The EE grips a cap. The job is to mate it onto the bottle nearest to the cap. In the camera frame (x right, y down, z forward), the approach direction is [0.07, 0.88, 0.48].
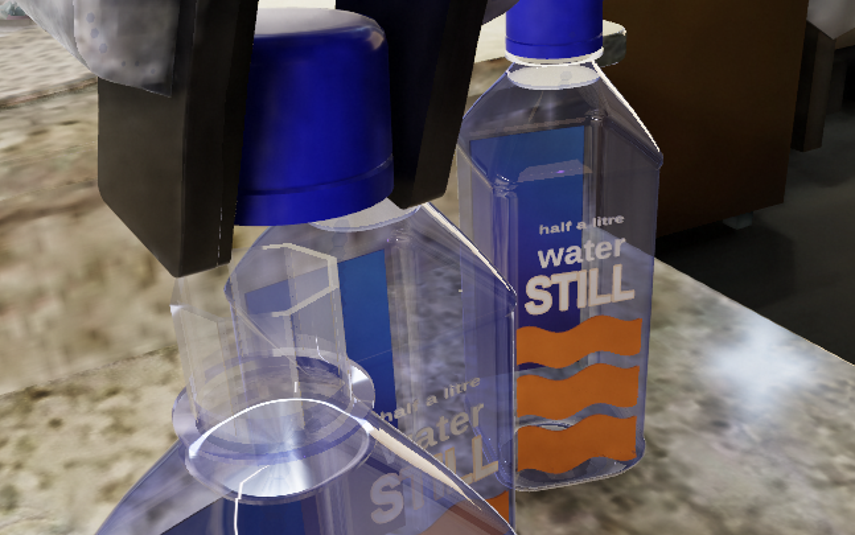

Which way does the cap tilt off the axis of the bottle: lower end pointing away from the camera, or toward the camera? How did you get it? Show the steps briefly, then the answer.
Lower end at (279, 188)
20 mm back along its center line: (268, 39)
If it were straight, that would be at (260, 42)
The difference has a component of 2.5 px away from the camera
At about 1.81 px/mm, that's 2.5 / 1.81 = 1.4 mm
Its rear end leans asin(1.4 / 20) = 4° that way, so its lower end points toward the camera
Final answer: toward
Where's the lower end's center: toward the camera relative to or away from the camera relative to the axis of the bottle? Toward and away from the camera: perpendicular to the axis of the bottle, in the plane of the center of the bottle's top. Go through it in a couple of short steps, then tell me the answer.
Lower end at (279, 188), bottle at (256, 280)
Gap along the axis ≈ 15.6 mm
Pushed straight on, it lands at (292, 288)
Its miss has a component of 13.3 px toward the camera
Scale that way ≈ 3.0 px/mm
Offset = 13.3 / 3.0 = 4.4 mm
Final answer: toward
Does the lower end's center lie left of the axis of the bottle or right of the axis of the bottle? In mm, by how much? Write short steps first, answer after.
Lower end at (279, 188), bottle at (256, 280)
Gap along the axis ≈ 15.6 mm
Pushed straight on, it lands at (292, 288)
Its miss has a component of 34.9 px right
Scale that way ≈ 6.86 px/mm
Offset = 34.9 / 6.86 = 5.1 mm
Final answer: right, 5.1 mm
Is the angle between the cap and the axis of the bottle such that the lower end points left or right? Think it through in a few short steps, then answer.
Lower end at (279, 188)
20 mm back along its center line: (268, 39)
If it were straight, that would be at (260, 42)
The difference has a component of 8.4 px right
At about 7.78 px/mm, that's 8.4 / 7.78 = 1.1 mm
Its rear end leans asin(1.1 / 20) = 3° that way, so its lower end points left
Final answer: left
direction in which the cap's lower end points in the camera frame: [0.02, 0.91, 0.41]
